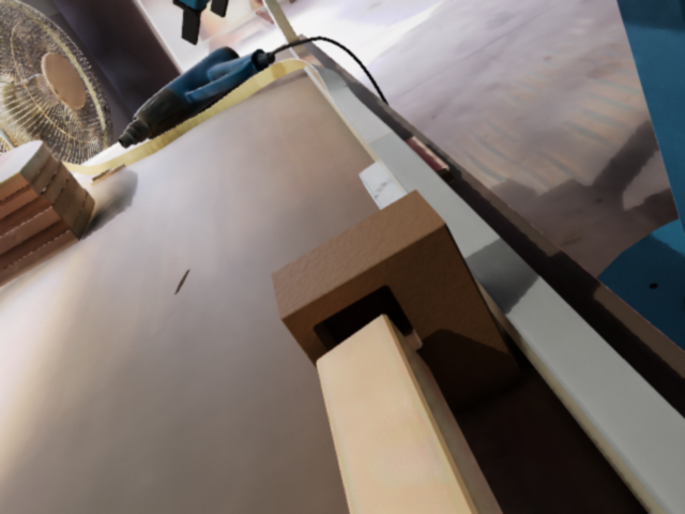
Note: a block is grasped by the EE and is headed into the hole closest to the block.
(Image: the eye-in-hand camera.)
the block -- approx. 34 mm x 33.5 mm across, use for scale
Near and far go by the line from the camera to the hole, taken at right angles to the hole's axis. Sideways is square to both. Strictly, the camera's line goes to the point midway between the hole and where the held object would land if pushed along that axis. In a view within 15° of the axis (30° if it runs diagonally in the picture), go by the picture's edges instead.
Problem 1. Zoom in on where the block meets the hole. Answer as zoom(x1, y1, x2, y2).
zoom(190, 154, 550, 514)
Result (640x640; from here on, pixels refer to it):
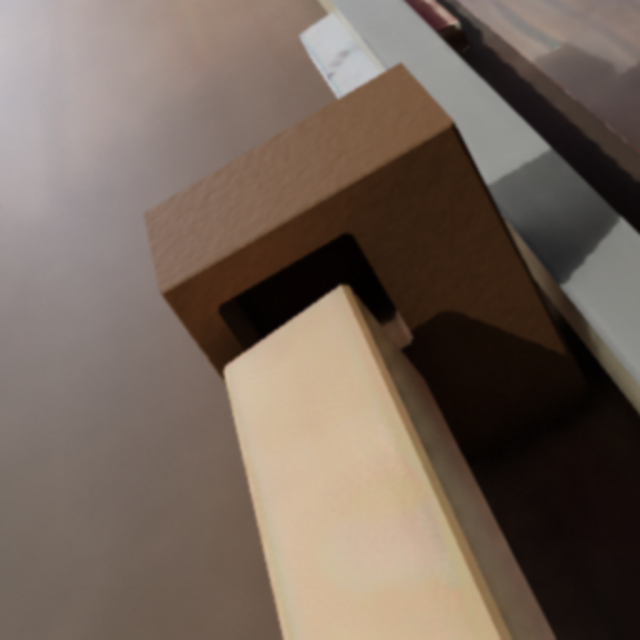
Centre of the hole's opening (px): (317,324)
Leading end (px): (325,374)
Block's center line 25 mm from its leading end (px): (349,441)
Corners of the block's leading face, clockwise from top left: (220,367), (344,279), (425,380), (306,461)
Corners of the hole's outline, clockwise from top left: (215,307), (349,230), (415,340), (288,413)
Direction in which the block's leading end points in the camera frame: [-0.16, -0.40, 0.90]

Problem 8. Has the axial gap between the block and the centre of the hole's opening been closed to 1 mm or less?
No
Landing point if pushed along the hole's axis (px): (315,350)

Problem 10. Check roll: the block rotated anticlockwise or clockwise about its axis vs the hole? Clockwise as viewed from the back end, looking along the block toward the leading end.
Anticlockwise

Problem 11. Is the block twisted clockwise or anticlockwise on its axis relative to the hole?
Anticlockwise

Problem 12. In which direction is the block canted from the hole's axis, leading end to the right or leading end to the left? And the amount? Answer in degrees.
1 degree right

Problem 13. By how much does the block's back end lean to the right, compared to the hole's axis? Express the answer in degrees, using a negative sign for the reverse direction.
-1

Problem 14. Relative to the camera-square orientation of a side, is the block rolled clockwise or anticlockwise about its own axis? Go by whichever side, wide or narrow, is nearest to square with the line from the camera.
Anticlockwise

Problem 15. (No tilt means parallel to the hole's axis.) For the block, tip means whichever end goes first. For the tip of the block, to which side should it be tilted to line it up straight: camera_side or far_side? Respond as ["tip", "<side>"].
["tip", "camera_side"]

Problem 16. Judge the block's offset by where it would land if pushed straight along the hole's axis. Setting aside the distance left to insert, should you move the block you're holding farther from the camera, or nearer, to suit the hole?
Nearer
